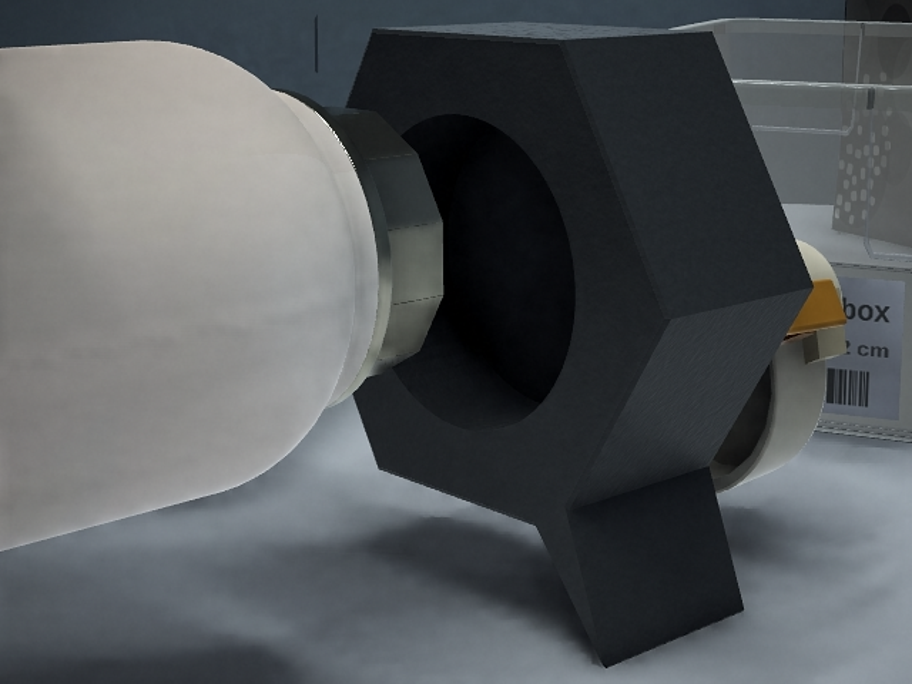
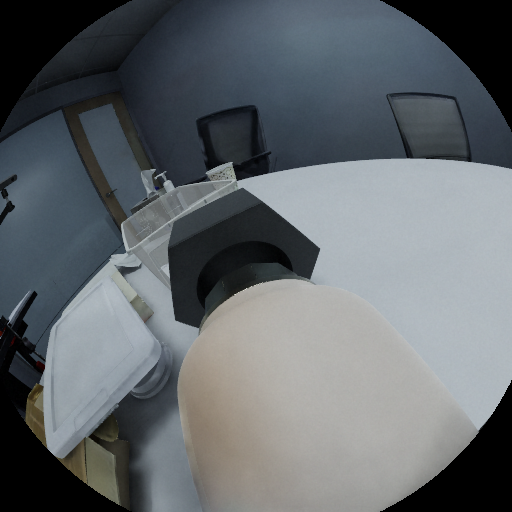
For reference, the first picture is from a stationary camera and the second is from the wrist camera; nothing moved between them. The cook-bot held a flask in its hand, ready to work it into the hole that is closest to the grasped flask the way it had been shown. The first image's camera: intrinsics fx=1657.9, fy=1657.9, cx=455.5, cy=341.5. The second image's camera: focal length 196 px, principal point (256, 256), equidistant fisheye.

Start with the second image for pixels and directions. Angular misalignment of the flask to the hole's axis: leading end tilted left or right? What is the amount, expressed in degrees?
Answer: 0°

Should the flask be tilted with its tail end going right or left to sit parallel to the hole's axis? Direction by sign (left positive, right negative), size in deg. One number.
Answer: 0

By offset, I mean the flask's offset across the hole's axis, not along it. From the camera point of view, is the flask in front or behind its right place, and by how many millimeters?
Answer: In front, 11.8 mm

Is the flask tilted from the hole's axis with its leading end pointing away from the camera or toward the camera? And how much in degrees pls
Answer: 0°
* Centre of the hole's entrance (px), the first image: (460, 274)
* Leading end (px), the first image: (355, 240)
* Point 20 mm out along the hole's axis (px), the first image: (393, 286)
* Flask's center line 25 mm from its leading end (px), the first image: (261, 255)
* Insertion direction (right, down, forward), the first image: [0.74, -0.16, 0.65]
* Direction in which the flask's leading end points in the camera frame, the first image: [0.74, -0.17, 0.65]
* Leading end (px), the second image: (255, 305)
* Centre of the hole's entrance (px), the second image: (247, 287)
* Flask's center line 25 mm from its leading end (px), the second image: (270, 339)
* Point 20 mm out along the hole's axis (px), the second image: (255, 305)
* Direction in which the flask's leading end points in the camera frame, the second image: [-0.30, -0.48, 0.82]
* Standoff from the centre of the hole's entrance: 31.2 mm
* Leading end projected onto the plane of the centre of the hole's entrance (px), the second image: (242, 275)
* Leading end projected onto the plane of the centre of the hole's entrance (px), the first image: (462, 224)
